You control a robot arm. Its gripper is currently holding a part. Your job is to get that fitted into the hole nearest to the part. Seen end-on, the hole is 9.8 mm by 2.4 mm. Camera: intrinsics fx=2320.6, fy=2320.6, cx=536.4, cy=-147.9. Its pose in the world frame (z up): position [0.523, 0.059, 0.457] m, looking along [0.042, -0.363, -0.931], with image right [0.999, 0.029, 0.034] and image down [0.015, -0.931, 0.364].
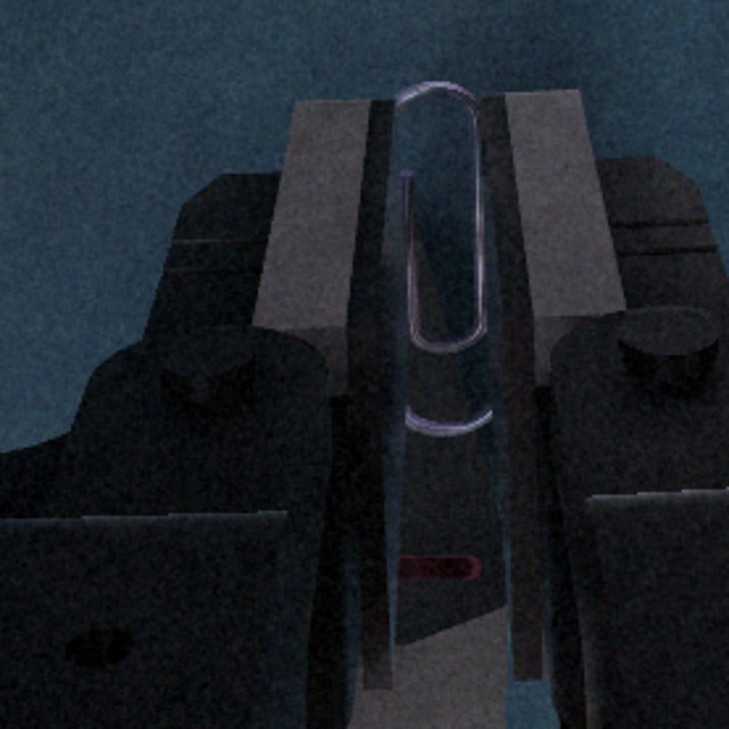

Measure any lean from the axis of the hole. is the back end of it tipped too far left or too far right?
left
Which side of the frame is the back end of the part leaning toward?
Left
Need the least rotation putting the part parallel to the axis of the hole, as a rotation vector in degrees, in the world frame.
[0, 0, -3]
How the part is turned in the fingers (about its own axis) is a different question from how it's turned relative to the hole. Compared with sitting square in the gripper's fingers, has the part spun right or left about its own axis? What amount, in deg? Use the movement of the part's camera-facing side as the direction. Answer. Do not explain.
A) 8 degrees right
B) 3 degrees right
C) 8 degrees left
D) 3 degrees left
A
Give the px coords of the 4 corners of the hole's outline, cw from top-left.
(339, 556), (472, 556), (472, 578), (337, 578)
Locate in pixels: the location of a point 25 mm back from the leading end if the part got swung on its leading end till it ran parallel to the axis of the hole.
(458, 127)
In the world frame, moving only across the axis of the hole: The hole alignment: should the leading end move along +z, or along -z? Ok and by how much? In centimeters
+z, 0.1 cm
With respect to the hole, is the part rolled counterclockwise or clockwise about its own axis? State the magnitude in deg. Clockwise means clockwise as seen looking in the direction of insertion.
Counterclockwise, 9 degrees
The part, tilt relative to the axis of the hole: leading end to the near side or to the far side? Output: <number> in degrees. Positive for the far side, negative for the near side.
0
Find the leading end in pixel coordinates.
(452, 434)
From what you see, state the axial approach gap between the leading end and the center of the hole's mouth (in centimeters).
1.1 cm
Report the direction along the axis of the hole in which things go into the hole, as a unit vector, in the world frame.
[0.00, -1.00, 0.00]
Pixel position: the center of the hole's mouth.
(405, 567)
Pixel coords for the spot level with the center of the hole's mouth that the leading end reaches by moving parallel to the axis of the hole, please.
(450, 561)
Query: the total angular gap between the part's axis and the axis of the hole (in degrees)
3 degrees
